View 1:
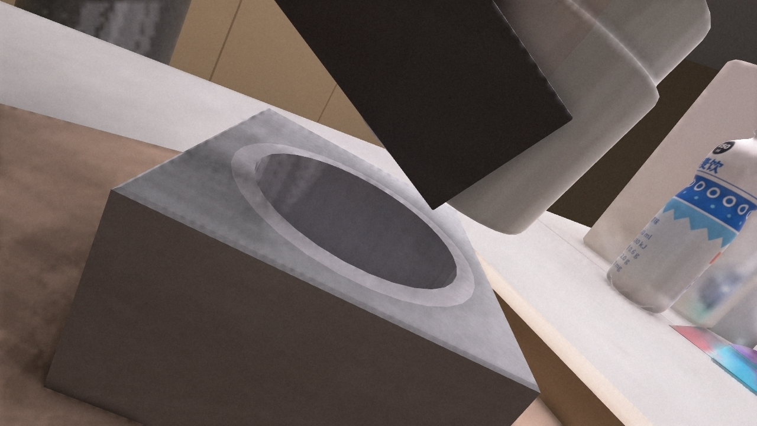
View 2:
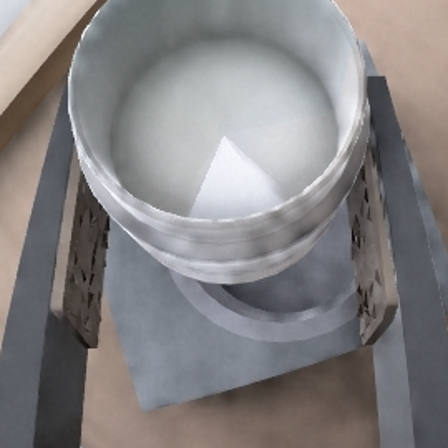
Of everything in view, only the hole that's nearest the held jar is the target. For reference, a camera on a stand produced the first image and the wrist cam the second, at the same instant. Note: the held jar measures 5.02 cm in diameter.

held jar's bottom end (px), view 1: (441,162)
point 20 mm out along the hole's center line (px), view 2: (276,210)
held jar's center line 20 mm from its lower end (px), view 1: (498,94)
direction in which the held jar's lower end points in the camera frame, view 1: [-0.57, 0.71, 0.41]
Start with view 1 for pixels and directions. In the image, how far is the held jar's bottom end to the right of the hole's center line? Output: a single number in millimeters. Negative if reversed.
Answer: 10.0
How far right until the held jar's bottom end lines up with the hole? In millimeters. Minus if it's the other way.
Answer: -10.0
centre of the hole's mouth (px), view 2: (280,217)
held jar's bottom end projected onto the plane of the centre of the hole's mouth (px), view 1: (402,223)
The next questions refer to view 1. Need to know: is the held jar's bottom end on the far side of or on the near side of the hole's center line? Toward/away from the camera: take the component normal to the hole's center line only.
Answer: far side
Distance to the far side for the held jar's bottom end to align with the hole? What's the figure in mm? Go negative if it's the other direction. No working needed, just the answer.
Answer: -9.5
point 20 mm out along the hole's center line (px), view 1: (404,139)
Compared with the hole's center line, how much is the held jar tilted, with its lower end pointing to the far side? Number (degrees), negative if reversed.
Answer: 6
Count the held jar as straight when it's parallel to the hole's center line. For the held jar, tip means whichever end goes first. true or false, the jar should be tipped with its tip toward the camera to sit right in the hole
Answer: true
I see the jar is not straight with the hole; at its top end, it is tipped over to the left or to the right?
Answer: It is tipped to the right.
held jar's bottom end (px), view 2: (229,172)
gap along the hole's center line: 18.6 mm
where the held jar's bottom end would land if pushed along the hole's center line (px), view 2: (238,183)
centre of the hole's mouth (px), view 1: (361,213)
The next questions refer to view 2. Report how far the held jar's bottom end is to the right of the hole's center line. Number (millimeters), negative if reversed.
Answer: -10.5
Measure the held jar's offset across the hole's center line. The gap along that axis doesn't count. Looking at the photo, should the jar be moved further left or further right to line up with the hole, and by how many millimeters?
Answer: Further right, 10.5 mm
